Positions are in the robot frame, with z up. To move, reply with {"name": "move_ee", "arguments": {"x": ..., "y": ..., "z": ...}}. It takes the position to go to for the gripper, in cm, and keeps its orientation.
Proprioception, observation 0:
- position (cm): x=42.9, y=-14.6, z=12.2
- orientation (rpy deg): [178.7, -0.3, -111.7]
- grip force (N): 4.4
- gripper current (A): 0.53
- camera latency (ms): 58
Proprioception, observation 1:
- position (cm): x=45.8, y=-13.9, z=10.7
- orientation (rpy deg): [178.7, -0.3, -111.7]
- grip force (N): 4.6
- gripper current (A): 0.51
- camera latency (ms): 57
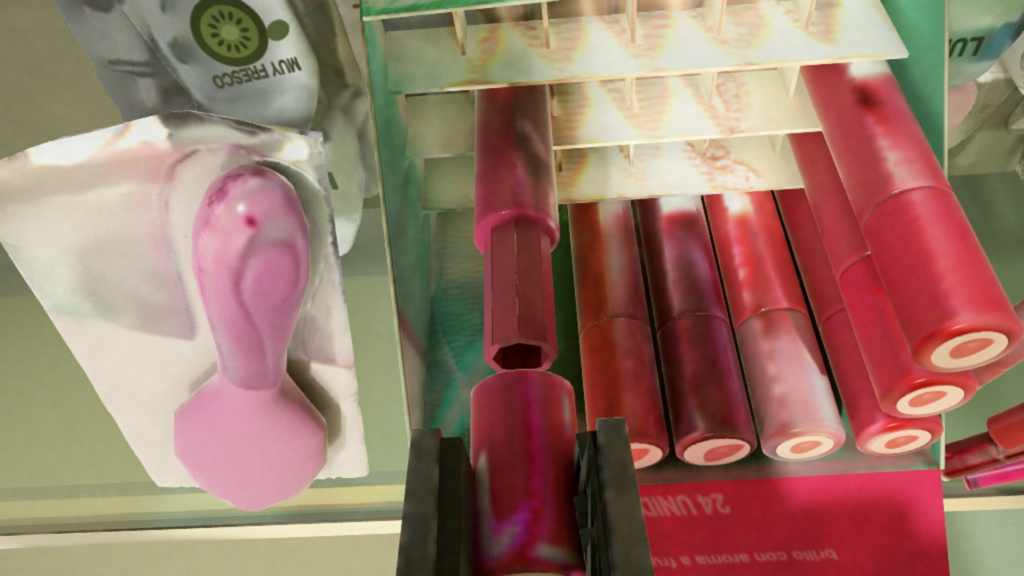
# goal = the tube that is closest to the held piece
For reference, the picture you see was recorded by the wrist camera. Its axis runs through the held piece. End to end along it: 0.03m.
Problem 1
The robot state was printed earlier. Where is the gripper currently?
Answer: x=45.8, y=-13.9, z=10.7
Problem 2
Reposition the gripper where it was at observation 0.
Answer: {"name": "move_ee", "arguments": {"x": 42.9, "y": -14.6, "z": 12.2}}
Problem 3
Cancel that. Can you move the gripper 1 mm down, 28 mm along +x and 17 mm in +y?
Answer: {"name": "move_ee", "arguments": {"x": 48.6, "y": -12.2, "z": 10.6}}
